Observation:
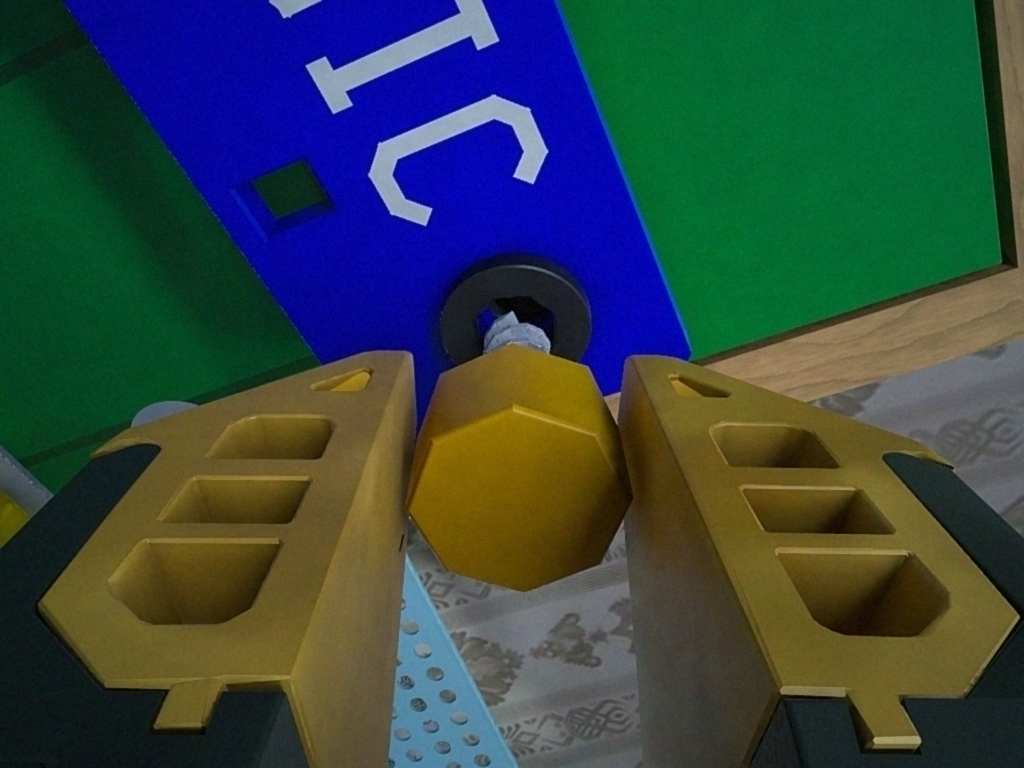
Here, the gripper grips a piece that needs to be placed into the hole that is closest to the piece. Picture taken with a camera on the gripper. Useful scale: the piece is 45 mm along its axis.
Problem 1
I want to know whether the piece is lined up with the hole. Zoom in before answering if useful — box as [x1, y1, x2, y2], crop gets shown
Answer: [390, 280, 700, 590]
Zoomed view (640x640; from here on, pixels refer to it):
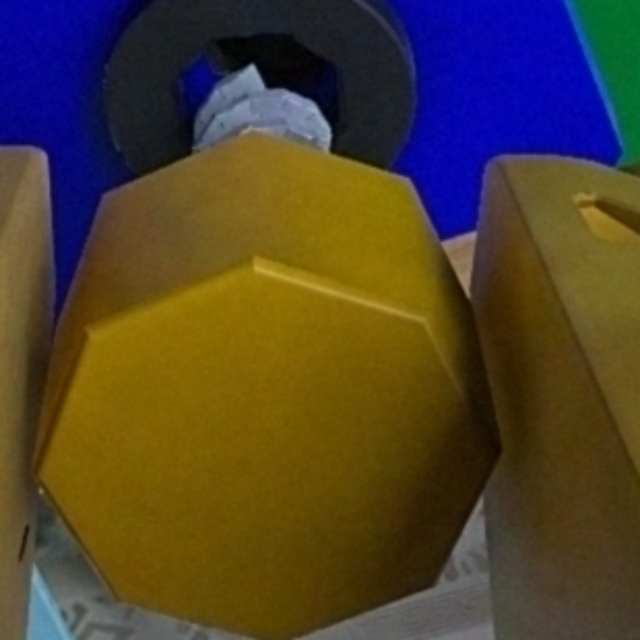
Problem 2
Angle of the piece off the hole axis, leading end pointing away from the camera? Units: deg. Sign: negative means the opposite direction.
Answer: +11
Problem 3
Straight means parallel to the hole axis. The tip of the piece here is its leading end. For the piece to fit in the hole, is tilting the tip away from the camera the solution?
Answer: No
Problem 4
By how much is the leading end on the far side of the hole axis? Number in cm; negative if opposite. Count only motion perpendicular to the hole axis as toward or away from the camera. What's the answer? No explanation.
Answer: +0.03
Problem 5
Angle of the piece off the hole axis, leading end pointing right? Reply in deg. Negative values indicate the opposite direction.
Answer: -1
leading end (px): [261, 123]
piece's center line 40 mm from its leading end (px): [265, 419]
